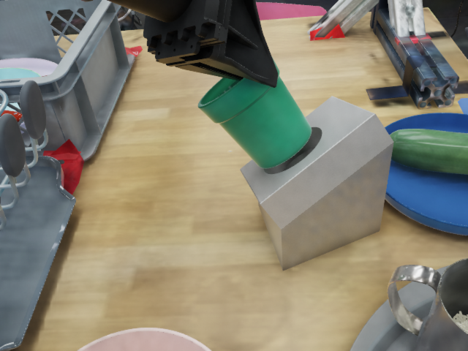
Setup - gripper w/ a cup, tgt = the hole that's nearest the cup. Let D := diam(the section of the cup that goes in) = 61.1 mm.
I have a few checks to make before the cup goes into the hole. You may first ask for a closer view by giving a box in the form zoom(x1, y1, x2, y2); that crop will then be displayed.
zoom(200, 50, 370, 220)
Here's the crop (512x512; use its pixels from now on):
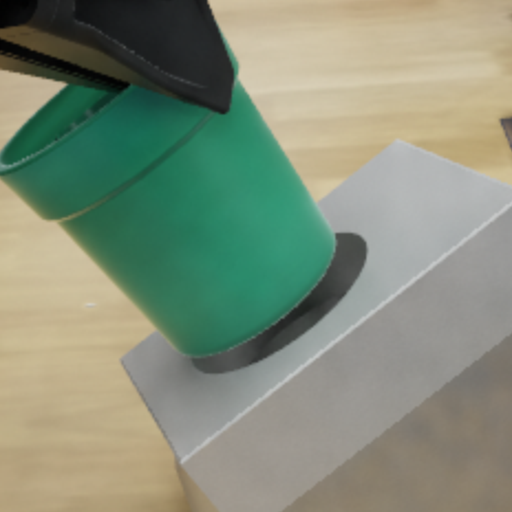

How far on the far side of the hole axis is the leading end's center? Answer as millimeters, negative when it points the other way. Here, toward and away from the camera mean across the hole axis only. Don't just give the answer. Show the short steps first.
Leading end at (259, 297), hole at (276, 301)
Gap along the axis ≈ 0.9 mm
Pushed straight in, it lands at (261, 299)
Its miss has a component of 10.7 px away from the camera
Scale that way ≈ 1.24 px/mm
Offset = 10.7 / 1.24 = 8.6 mm
Final answer: +8.6

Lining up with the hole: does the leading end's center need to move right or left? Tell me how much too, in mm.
3.3 mm right

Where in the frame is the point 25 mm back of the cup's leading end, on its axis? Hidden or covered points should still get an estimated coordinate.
(210, 234)

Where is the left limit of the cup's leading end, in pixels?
(185, 353)

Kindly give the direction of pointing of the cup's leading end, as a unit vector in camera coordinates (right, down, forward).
[0.61, 0.73, 0.31]

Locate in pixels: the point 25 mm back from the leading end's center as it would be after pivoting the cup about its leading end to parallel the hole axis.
(211, 234)
